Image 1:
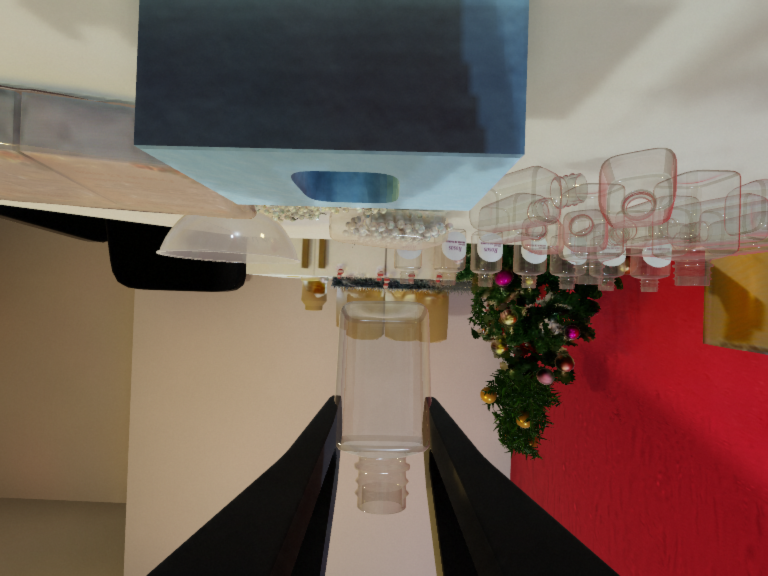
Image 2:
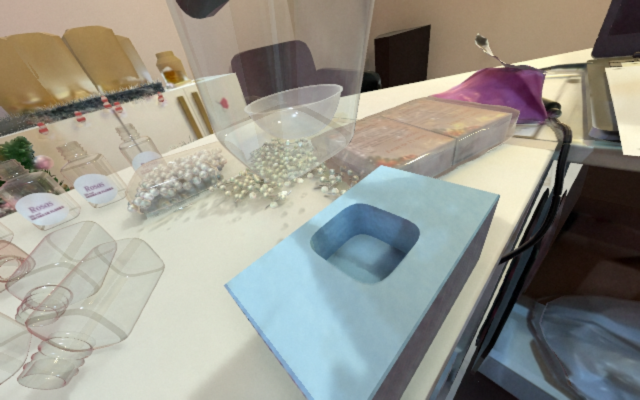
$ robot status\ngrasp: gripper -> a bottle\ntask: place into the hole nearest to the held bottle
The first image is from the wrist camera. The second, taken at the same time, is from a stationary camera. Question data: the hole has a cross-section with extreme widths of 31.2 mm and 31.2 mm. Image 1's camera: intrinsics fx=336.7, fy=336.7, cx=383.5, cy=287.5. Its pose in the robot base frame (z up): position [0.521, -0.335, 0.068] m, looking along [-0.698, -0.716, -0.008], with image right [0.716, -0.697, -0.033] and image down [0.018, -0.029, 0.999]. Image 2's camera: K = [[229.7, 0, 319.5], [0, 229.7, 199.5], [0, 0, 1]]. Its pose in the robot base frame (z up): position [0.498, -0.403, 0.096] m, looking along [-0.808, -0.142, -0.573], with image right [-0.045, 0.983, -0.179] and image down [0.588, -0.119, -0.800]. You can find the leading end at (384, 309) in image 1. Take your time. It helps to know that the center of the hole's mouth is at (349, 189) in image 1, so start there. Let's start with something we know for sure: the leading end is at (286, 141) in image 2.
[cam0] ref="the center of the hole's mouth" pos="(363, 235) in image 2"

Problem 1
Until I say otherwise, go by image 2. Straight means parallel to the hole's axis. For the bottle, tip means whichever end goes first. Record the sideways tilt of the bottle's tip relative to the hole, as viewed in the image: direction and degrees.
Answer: Left, 10.5°
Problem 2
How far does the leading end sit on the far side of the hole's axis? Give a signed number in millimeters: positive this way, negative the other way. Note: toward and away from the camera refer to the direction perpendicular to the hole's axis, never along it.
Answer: 2.0
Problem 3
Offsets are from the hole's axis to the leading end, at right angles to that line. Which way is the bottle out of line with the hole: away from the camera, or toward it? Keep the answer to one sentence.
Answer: It is out of line away from the camera.
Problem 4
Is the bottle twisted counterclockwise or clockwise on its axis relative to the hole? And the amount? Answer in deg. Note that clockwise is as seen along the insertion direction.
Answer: 0.5° clockwise
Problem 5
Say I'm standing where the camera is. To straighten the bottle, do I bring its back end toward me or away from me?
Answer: Away
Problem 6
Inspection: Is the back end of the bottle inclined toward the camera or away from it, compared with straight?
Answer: The back end is inclined 14.7° toward the camera.
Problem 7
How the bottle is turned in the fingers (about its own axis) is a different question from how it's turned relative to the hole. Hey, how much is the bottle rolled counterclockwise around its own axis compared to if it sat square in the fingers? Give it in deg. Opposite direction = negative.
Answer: 1.4
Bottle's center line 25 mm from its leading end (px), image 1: (383, 384)
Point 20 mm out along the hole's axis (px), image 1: (346, 253)
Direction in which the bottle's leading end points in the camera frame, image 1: [0.02, -0.95, 0.32]
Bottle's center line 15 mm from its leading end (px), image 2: (280, 82)
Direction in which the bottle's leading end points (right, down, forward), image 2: [-0.03, 0.65, 0.76]
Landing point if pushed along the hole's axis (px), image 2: (313, 240)
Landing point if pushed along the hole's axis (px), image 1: (388, 201)
